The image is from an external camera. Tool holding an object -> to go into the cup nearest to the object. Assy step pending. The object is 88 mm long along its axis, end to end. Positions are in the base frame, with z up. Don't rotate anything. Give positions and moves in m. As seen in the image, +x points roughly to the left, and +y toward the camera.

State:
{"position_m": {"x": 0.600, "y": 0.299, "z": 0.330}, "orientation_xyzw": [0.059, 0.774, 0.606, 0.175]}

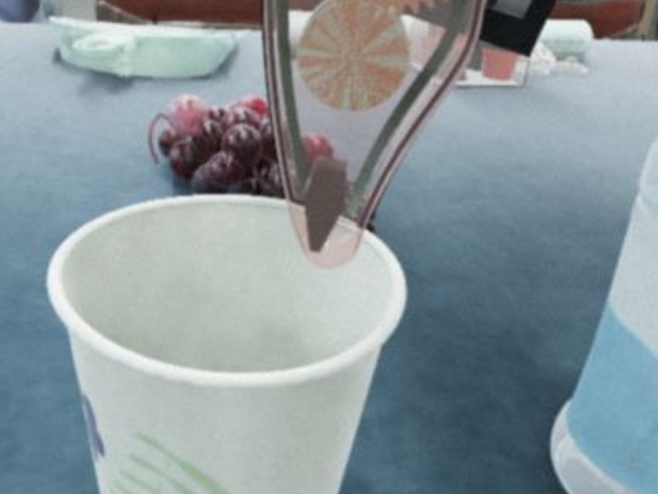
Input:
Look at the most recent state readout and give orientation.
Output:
[0.059, 0.774, 0.606, 0.175]
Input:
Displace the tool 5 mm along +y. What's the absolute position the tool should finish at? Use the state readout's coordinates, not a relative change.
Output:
{"x": 0.600, "y": 0.304, "z": 0.330}
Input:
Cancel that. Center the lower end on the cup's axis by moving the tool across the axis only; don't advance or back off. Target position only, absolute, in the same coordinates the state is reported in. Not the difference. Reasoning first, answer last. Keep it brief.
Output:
Now at {"x": 0.600, "y": 0.299, "z": 0.330}
Move by {"x": 0.018, "y": -0.005, "z": 0.000}
x: 0.600 + 0.018 = 0.618
y: 0.299 - 0.005 = 0.294
z: 0.330 + 0.000 = 0.330
=> {"x": 0.618, "y": 0.294, "z": 0.330}
